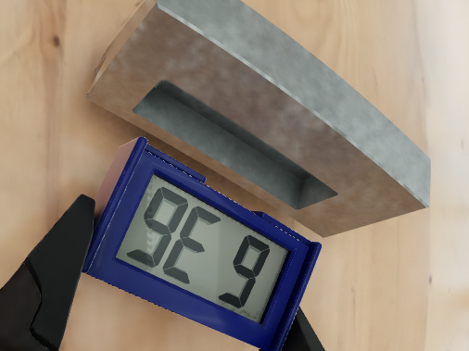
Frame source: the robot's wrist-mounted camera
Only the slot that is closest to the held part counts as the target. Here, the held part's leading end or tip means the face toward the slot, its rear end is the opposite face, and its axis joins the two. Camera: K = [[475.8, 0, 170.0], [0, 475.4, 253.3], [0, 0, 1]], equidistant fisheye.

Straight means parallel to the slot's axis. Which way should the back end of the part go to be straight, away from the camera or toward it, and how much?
Toward the camera, 13 degrees.
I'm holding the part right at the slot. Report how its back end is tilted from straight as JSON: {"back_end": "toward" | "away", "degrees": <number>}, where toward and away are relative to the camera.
{"back_end": "away", "degrees": 13}
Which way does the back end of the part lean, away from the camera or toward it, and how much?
Away from the camera, 13 degrees.
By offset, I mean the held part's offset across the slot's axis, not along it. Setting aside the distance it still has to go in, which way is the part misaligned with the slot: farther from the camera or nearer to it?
Nearer
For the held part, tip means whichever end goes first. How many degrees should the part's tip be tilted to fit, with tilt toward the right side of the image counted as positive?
-7°
